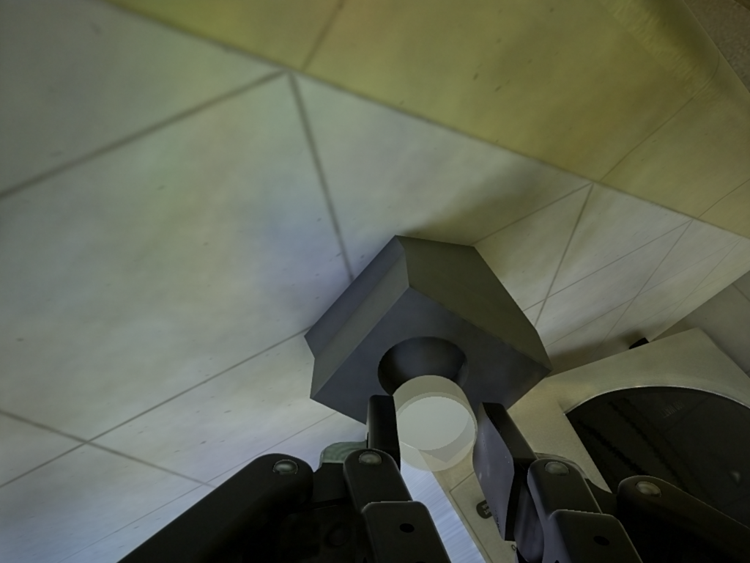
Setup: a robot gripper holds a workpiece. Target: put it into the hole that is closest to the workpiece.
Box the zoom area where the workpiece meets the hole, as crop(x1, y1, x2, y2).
crop(270, 300, 480, 510)
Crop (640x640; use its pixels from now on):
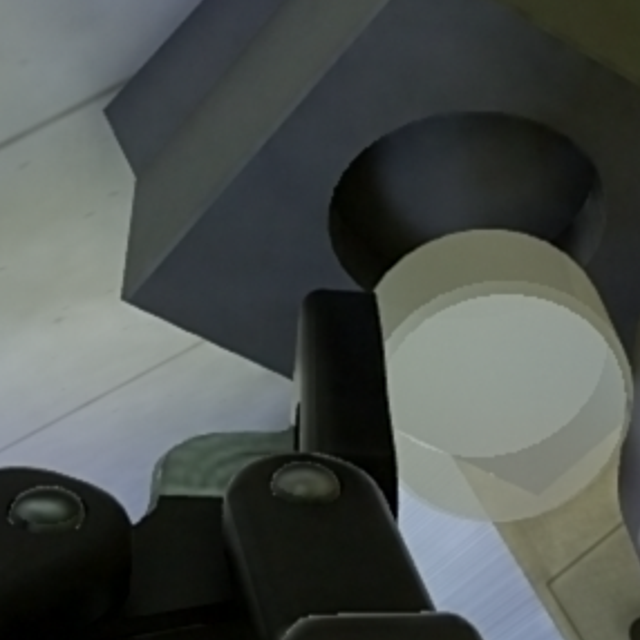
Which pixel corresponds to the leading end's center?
[482, 345]
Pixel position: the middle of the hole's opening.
[467, 219]
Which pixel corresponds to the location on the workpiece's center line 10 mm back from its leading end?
[496, 393]
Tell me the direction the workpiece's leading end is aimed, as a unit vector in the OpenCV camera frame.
[-0.04, -0.25, 0.97]
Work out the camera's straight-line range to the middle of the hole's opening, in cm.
17.7 cm
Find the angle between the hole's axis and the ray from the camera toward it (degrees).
43°
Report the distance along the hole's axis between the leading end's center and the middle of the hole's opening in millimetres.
8 mm
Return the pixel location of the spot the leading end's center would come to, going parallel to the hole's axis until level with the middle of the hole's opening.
[476, 293]
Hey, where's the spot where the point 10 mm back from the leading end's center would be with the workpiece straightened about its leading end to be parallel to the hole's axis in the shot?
[492, 418]
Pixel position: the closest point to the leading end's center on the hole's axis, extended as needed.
[473, 270]
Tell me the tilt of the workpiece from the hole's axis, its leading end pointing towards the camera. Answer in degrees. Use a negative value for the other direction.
-18
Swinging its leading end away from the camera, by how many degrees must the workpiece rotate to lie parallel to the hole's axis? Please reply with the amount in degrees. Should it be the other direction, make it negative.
-18
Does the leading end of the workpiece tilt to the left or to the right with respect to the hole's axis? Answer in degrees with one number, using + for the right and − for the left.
-4
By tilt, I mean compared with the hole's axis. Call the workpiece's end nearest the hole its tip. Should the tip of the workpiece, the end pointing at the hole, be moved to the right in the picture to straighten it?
Yes
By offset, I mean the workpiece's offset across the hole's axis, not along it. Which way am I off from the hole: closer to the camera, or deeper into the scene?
Deeper into the scene.
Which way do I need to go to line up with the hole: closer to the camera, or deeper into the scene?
Closer to the camera.
